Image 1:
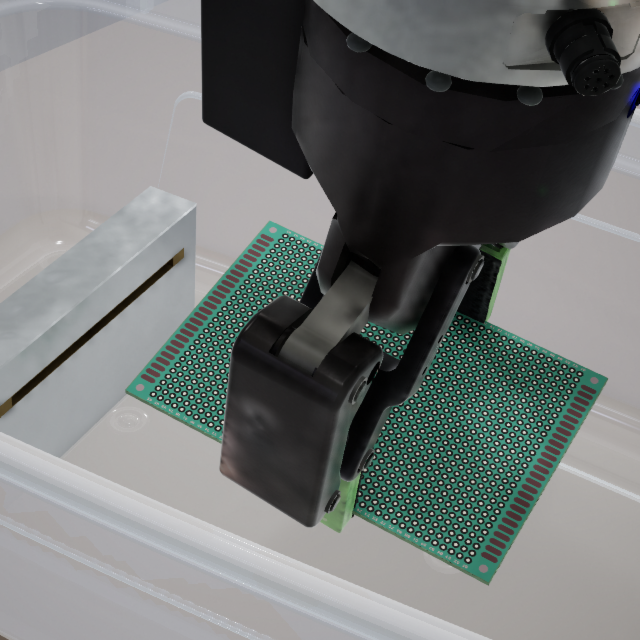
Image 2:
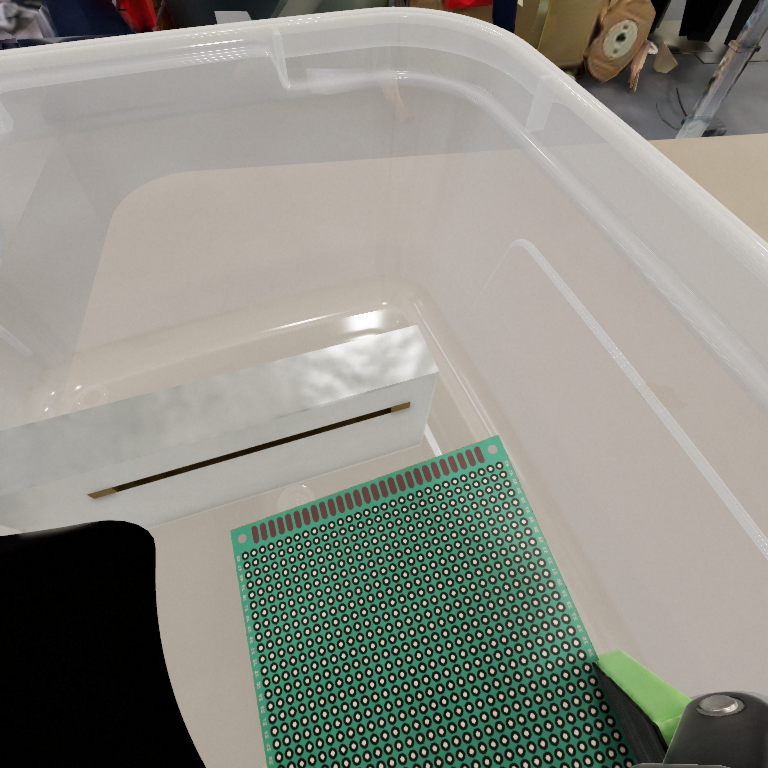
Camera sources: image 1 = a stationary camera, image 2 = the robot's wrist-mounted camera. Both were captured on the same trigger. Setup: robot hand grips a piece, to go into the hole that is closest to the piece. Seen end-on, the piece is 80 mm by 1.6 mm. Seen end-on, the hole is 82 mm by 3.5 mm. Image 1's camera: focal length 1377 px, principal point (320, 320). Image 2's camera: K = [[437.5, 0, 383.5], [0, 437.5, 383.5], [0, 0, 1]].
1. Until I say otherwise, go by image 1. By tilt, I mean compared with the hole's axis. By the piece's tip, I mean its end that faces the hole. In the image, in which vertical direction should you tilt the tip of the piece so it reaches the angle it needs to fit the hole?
Down
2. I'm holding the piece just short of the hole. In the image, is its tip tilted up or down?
Up
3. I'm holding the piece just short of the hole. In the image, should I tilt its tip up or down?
Down
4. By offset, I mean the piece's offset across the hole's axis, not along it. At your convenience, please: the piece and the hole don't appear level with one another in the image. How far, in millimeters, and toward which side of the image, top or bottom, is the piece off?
Toward the top, 19 mm
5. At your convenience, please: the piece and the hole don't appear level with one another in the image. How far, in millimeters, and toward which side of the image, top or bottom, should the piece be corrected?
Toward the bottom, 19 mm
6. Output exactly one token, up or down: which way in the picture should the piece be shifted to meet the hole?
down
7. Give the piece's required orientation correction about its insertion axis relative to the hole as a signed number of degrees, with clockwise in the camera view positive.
13°
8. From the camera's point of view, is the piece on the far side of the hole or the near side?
The far side
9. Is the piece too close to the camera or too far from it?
Too far
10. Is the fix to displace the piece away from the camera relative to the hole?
No
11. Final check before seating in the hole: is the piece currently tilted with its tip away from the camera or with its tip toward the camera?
It is tilted with its tip 3° toward the camera.
